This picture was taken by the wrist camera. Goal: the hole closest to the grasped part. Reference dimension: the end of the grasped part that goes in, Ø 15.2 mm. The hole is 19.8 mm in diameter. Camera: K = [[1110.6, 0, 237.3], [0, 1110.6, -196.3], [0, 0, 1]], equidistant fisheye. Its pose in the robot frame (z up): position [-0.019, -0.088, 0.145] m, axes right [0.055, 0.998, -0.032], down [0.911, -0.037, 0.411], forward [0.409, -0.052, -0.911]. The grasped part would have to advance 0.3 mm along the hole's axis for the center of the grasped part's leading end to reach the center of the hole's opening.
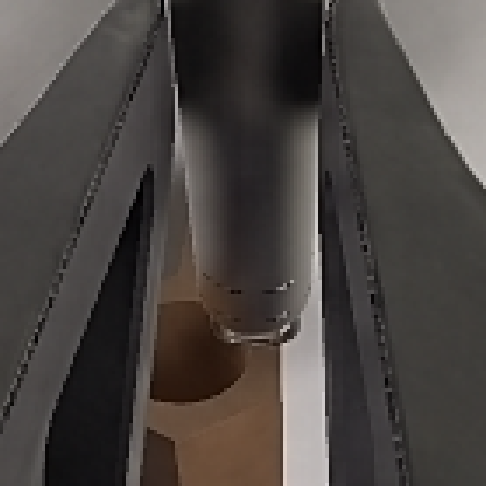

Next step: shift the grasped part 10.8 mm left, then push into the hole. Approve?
Not yet. Swing the grasped part's back end 11° away from the camera, pivoting on its leading end. Then make that move, and slide it straight in.

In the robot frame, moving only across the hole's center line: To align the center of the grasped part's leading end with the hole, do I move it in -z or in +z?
+z

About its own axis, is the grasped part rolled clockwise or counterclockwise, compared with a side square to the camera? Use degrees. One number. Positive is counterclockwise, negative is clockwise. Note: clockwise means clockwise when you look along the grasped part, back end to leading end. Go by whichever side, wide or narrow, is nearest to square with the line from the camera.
-3

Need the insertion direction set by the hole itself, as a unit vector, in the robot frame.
[1.00, -0.02, 0.00]

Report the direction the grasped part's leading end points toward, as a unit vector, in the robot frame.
[0.98, -0.03, -0.18]

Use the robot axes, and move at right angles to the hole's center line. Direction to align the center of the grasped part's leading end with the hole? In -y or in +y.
-y

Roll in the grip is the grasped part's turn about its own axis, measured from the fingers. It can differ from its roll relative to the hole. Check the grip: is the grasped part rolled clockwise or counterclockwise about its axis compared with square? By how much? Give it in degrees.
0°

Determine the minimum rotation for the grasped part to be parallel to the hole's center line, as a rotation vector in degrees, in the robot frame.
[0, -11, 1]

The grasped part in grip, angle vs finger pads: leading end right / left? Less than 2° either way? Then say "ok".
ok
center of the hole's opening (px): (182, 350)
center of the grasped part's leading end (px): (256, 344)
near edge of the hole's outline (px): (184, 403)
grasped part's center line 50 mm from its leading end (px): (250, 140)
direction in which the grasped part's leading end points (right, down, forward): [0.03, 0.82, 0.57]
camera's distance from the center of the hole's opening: 16.8 cm
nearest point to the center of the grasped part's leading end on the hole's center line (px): (182, 349)
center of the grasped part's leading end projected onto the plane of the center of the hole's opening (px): (256, 345)
